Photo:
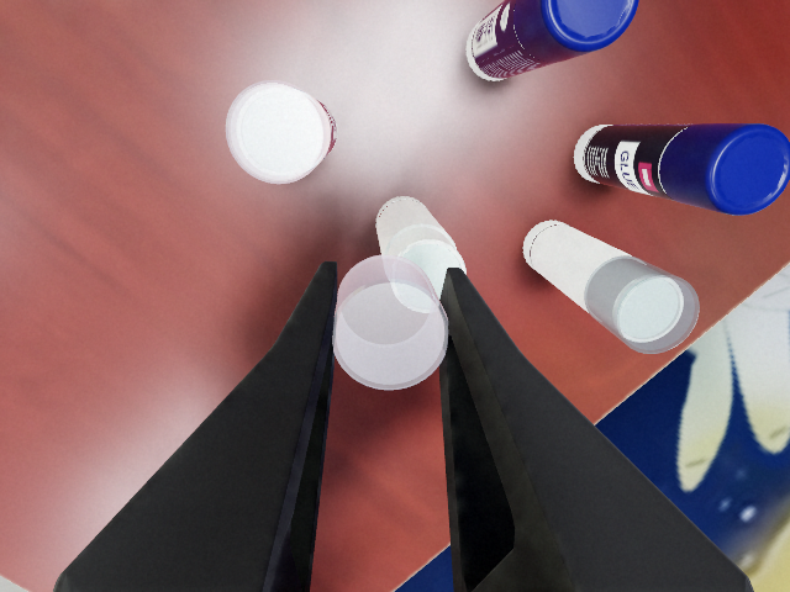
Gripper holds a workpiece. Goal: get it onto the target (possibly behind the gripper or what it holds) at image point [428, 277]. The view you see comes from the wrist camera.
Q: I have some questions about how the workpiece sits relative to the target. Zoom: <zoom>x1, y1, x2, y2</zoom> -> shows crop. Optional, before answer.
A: <zoom>230, 200, 500, 470</zoom>
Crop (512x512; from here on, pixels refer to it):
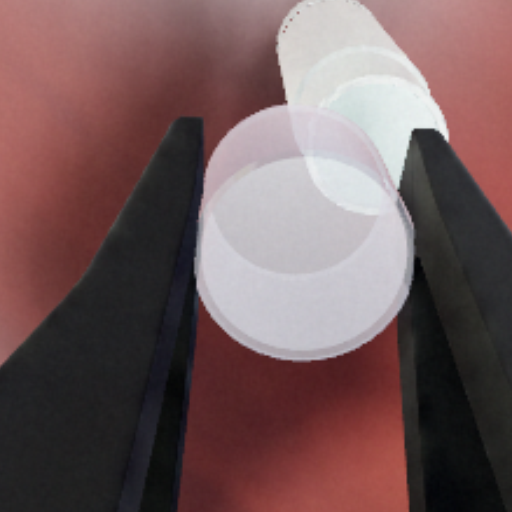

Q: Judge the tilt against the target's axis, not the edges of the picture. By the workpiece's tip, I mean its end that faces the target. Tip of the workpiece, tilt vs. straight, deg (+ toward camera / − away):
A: -2°

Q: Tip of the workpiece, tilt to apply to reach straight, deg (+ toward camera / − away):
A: 2°

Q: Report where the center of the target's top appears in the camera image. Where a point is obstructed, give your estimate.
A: (377, 147)

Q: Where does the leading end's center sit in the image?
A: (296, 194)

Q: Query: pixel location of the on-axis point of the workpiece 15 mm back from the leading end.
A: (301, 231)

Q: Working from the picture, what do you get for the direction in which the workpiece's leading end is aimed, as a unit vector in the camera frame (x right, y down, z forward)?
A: [-0.06, -0.28, 0.96]

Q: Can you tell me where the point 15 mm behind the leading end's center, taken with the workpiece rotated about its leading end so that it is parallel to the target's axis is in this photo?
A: (303, 234)

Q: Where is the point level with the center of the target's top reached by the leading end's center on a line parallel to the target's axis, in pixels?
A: (289, 153)
